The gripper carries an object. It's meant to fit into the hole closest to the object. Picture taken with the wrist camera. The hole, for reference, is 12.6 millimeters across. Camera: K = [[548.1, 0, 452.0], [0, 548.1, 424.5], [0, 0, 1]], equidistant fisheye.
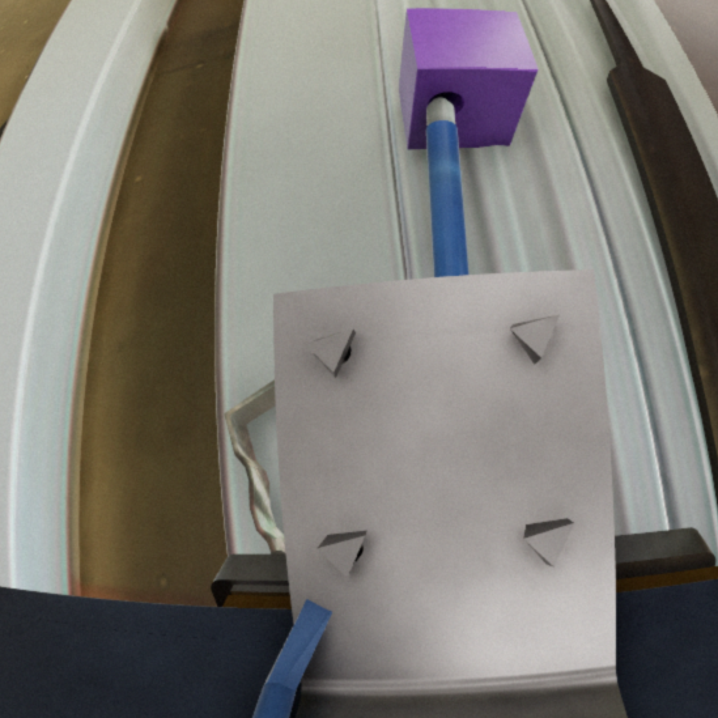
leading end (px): (439, 102)
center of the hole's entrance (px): (445, 104)
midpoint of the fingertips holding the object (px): (461, 432)
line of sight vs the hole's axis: 47°
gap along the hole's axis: 2.5 mm
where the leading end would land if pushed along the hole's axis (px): (438, 96)
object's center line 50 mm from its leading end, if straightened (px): (463, 224)
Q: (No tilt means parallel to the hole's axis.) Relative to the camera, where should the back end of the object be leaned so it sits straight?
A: Toward the camera
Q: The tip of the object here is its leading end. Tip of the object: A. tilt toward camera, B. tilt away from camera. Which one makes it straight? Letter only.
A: B
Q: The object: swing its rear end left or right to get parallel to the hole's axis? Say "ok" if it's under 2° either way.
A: right
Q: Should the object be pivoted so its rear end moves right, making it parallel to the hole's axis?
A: yes
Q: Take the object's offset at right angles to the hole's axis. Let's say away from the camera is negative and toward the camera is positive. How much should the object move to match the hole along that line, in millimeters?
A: -4.5 mm
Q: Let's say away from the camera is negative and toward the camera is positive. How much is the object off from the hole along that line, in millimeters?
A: +4.5 mm
